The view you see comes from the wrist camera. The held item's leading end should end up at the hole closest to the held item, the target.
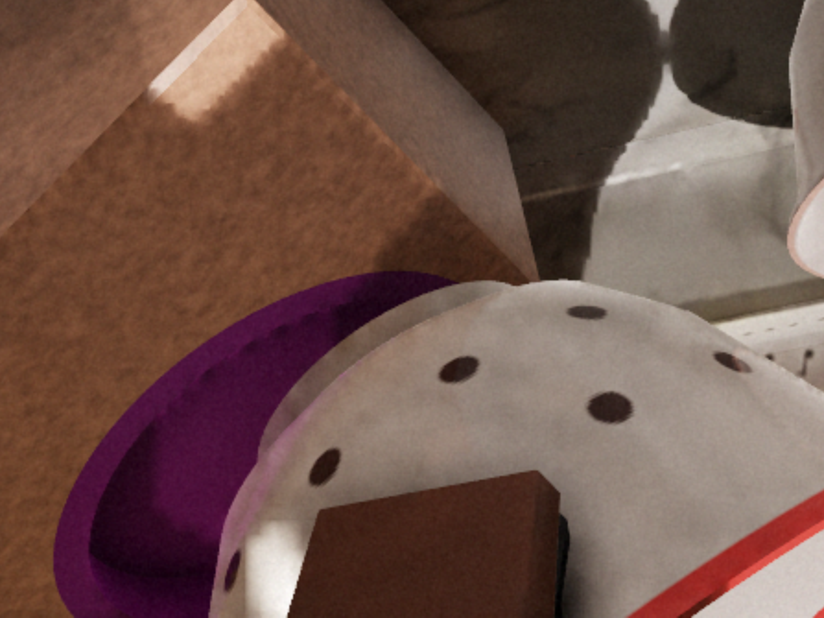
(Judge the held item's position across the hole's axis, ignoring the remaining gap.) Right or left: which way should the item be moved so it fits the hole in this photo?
left
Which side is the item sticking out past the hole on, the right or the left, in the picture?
right
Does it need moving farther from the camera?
Yes.
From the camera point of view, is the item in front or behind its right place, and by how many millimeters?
In front, 9.6 mm
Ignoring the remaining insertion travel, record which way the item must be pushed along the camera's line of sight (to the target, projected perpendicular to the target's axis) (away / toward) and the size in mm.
Away, 9.6 mm
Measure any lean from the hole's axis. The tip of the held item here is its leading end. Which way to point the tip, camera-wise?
Away from the camera.
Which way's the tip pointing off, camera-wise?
Toward the camera.
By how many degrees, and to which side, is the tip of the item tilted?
4° to the right
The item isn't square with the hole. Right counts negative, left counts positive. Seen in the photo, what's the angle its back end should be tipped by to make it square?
-4°
